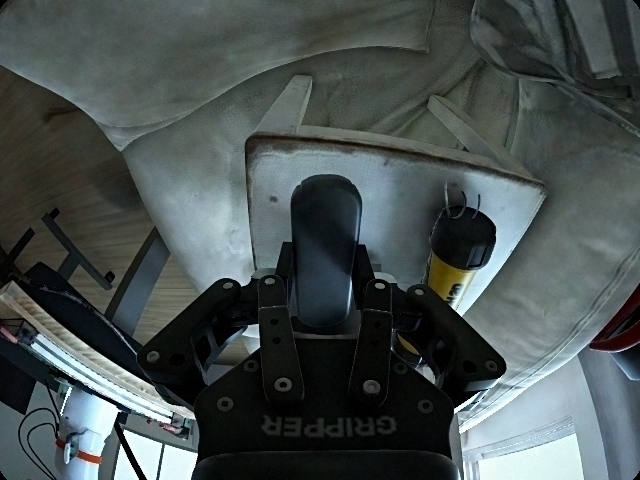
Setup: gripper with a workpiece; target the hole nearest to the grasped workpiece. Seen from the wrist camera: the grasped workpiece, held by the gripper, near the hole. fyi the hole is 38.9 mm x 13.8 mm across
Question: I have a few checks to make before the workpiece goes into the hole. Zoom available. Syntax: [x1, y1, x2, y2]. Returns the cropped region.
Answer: [210, 170, 460, 420]
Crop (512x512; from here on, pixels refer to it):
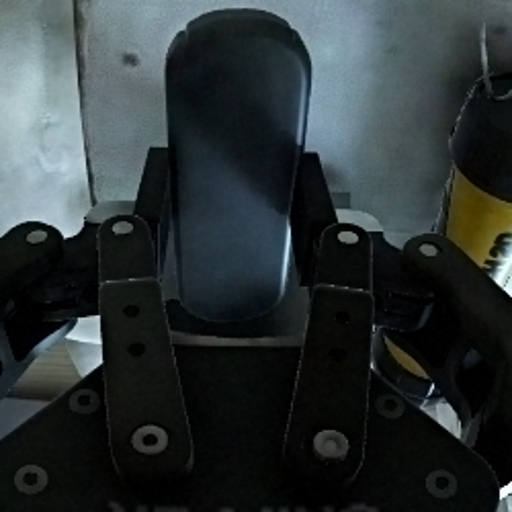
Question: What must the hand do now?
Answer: Tilt the workpiece's back end 7° left and 7° towards the camera, pivoting on its leading end. Roll it 14° clockwise, as seen from its back end. Move the workpiece 8.1 mm left and 1.3 mm away from the camera. Then slide it straight in.
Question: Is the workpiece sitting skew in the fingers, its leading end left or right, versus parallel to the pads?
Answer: right
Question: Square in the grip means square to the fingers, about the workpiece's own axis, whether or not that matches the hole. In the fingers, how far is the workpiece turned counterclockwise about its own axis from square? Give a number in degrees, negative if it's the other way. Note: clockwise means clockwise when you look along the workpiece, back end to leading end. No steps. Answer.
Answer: 7
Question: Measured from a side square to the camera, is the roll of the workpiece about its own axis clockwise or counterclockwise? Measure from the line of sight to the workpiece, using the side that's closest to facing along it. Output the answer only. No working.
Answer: counterclockwise
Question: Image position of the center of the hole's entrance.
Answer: (209, 317)
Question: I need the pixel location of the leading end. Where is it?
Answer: (231, 311)
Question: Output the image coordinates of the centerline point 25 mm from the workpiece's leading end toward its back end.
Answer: (232, 265)
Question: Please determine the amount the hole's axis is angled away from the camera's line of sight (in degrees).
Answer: 30
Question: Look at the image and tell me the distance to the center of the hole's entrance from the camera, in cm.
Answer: 21.1 cm
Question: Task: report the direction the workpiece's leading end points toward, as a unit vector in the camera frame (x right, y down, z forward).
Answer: [-0.02, 0.83, 0.56]
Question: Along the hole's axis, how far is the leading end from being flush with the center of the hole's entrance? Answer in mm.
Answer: 4.1 mm
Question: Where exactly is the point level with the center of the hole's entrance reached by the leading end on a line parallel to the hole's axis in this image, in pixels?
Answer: (231, 317)
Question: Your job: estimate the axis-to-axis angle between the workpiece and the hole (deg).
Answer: 10
